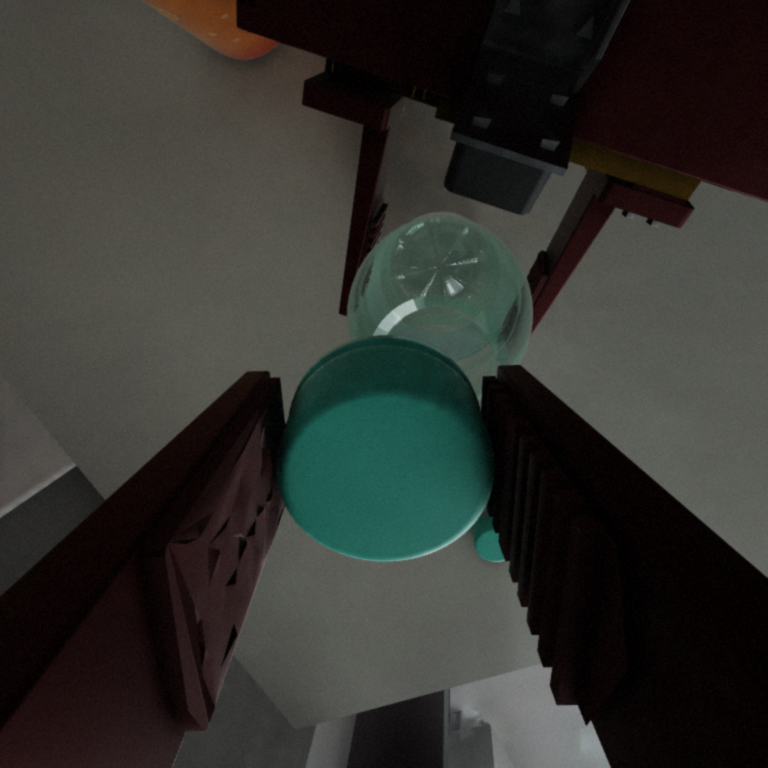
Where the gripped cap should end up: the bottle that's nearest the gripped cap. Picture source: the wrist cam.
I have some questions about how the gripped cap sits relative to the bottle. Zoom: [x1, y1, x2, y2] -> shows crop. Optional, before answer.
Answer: [270, 260, 630, 620]
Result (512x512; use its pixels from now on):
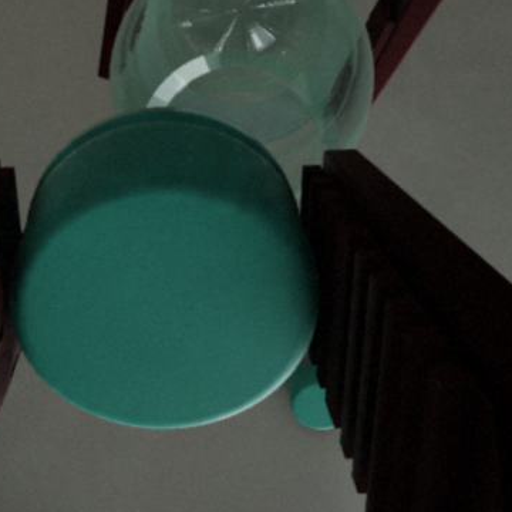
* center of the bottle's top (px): (236, 150)
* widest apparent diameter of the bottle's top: 201 px
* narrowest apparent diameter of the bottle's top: 188 px
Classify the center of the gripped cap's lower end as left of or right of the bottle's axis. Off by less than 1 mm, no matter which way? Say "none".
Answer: left
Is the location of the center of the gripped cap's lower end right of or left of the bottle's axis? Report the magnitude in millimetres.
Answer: 8.6 mm left
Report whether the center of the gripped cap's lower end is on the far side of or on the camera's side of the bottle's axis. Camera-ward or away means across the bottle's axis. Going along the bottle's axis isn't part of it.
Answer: far side
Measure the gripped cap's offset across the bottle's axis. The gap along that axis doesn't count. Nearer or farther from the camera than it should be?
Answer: farther
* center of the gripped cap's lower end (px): (163, 233)
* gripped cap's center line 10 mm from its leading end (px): (164, 278)
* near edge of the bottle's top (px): (252, 50)
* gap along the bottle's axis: 32.2 mm
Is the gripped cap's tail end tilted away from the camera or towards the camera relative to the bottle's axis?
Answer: away
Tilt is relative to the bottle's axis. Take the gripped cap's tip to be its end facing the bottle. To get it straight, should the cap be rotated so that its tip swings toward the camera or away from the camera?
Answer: Away from the camera
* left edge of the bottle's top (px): (137, 136)
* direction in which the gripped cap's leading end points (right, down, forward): [-0.01, -0.43, 0.90]
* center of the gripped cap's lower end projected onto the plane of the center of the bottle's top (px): (185, 149)
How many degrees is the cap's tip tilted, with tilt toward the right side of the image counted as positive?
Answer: -8°
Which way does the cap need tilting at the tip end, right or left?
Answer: Right
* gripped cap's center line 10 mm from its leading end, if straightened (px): (153, 272)
